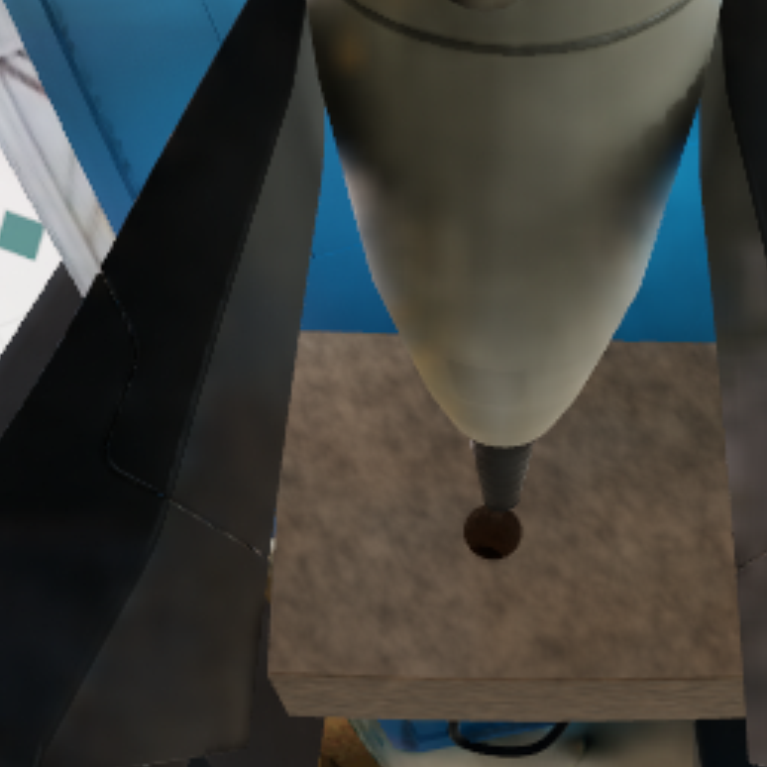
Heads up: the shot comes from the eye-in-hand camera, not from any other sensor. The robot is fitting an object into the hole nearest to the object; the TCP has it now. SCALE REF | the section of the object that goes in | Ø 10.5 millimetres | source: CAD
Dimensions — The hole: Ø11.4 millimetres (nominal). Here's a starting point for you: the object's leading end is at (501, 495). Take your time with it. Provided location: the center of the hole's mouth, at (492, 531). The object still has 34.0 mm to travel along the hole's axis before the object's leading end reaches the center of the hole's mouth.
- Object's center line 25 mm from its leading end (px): (502, 436)
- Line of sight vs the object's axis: 21°
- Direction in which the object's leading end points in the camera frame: [-0.01, 0.51, 0.86]
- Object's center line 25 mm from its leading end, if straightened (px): (514, 443)
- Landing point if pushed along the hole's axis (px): (486, 549)
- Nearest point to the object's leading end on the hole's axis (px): (507, 474)
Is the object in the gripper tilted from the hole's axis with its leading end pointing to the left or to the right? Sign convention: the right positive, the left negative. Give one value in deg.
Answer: +5
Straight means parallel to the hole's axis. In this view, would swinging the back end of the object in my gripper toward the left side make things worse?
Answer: Yes
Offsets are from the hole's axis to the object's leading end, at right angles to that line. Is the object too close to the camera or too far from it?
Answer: Too close
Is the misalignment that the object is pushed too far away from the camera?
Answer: No
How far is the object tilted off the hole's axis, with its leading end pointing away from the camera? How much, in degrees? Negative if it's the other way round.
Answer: -1
